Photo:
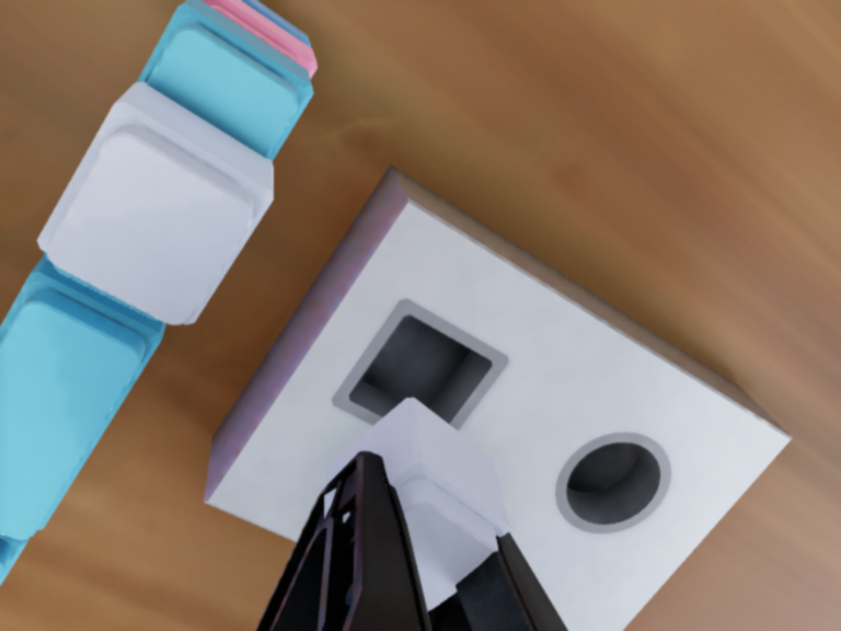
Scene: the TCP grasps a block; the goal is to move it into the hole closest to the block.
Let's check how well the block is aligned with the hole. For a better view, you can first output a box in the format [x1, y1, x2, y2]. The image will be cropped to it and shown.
[60, 130, 510, 580]
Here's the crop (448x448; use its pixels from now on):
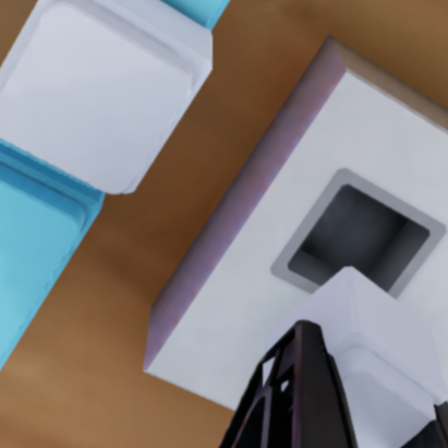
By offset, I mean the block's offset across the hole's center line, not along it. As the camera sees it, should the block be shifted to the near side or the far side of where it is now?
the far side
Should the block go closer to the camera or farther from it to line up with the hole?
Farther
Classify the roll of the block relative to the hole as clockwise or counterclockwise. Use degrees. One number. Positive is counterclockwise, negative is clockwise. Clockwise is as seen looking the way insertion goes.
-10
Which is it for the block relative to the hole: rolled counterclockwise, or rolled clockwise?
clockwise
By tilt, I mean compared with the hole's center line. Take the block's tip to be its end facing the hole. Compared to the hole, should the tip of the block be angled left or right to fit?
Left.
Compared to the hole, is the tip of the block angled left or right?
Right.
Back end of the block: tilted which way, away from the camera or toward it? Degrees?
Away from the camera, 7°
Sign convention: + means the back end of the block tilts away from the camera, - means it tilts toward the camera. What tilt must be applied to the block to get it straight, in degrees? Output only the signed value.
-7
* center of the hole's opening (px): [359, 249]
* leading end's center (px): [348, 332]
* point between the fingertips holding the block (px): [345, 376]
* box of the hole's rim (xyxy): [284, 181, 432, 312]
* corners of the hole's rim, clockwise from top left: [344, 181], [432, 231], [372, 312], [284, 267]
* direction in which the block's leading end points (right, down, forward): [-0.08, -0.52, 0.85]
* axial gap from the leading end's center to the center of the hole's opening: 32.2 mm
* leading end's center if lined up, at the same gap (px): [389, 341]
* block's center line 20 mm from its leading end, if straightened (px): [368, 411]
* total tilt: 9°
